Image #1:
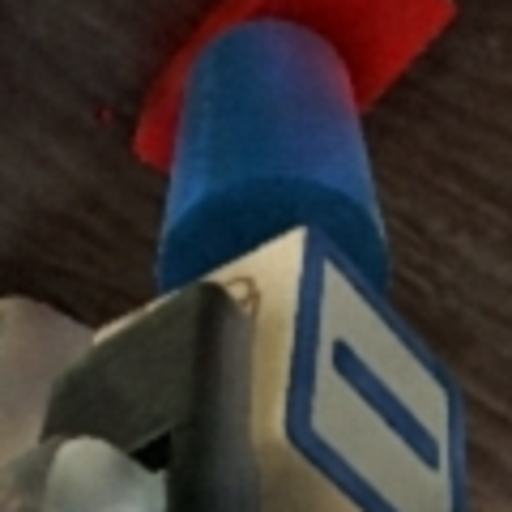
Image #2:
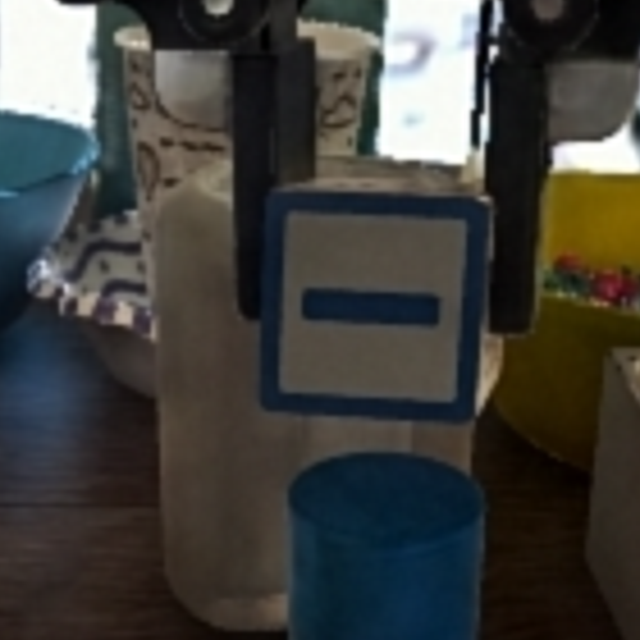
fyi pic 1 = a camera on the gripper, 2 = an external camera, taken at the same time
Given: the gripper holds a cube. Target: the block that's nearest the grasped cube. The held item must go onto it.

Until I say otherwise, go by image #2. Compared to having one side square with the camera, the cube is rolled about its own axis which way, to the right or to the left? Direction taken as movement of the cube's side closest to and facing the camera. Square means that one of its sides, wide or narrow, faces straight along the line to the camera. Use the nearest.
left
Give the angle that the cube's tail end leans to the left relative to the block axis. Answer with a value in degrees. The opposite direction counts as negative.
1
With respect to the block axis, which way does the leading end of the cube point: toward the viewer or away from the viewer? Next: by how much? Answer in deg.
toward, 10°
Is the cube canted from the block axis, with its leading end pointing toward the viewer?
yes
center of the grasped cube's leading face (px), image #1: (277, 359)
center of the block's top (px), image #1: (273, 282)
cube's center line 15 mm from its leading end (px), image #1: (262, 462)
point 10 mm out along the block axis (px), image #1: (274, 328)
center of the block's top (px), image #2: (386, 491)
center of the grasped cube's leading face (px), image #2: (386, 394)
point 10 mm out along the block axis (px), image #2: (389, 429)
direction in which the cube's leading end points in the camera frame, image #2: [-0.06, 0.97, 0.22]
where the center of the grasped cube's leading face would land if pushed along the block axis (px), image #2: (383, 490)
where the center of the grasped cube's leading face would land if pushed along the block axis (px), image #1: (275, 285)
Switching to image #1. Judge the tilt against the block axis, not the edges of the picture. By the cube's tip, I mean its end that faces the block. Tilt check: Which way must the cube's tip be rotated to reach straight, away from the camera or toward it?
The tip must be rotated 8° away from the camera.
